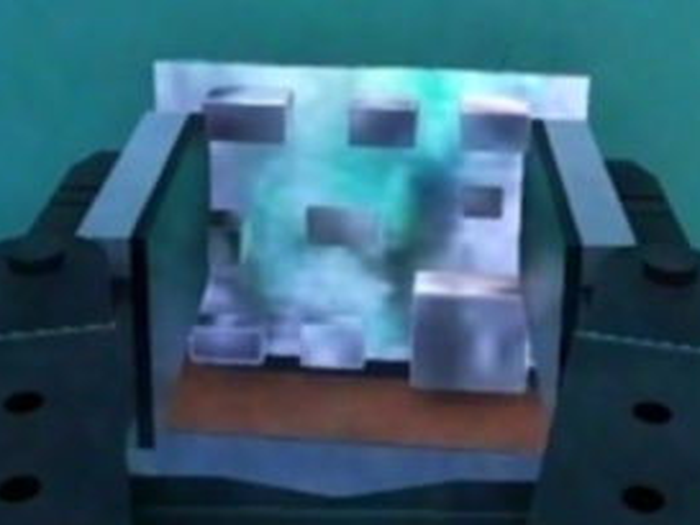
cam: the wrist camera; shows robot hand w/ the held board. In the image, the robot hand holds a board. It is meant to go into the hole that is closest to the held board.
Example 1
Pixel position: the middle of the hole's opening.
(391, 354)
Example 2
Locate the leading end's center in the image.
(364, 371)
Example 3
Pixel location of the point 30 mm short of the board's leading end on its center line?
(367, 143)
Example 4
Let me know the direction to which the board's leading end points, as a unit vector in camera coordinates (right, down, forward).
[-0.02, 0.97, 0.24]
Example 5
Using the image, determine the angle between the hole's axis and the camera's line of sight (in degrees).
62°
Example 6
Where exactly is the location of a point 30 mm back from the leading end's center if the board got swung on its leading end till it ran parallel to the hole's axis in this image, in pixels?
(370, 143)
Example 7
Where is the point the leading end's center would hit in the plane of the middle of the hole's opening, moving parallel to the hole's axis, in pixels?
(363, 384)
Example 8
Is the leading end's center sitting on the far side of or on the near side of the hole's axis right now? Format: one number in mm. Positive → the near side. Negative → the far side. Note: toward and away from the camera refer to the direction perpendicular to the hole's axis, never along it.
8.0
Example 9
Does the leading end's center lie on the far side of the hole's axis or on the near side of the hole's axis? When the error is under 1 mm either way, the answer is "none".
near side
